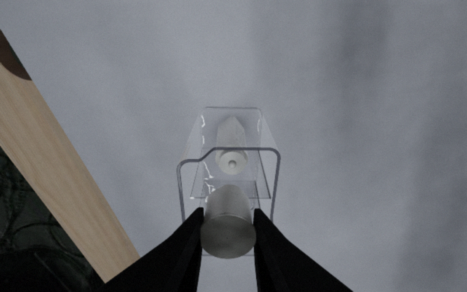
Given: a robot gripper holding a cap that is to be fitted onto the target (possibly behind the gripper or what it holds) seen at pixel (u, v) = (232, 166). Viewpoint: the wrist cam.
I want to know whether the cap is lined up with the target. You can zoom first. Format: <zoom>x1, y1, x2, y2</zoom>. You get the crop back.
<zoom>170, 140, 290, 260</zoom>
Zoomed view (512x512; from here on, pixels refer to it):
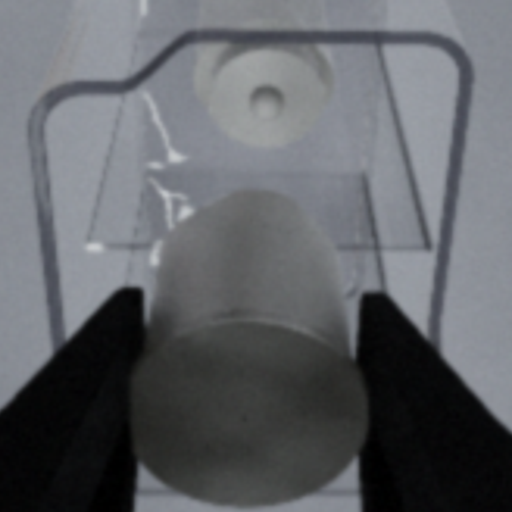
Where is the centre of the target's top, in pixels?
[266, 112]
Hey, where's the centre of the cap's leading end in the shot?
[249, 266]
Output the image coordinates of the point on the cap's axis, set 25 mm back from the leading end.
[246, 410]
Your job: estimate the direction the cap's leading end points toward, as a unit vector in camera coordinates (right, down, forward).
[-0.01, -0.39, 0.92]
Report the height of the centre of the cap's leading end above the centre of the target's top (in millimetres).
33.1 mm
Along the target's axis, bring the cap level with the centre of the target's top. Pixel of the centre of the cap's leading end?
[251, 129]
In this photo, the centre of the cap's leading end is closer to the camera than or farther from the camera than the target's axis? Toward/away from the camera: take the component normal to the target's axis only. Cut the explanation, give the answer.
farther
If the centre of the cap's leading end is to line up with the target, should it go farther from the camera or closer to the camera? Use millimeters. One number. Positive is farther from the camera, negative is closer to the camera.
-3.2
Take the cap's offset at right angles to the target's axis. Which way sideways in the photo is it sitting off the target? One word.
left
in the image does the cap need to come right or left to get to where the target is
right
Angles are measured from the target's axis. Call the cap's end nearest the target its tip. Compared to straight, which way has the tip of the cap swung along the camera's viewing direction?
Away from the camera
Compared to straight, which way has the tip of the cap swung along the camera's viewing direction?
Away from the camera
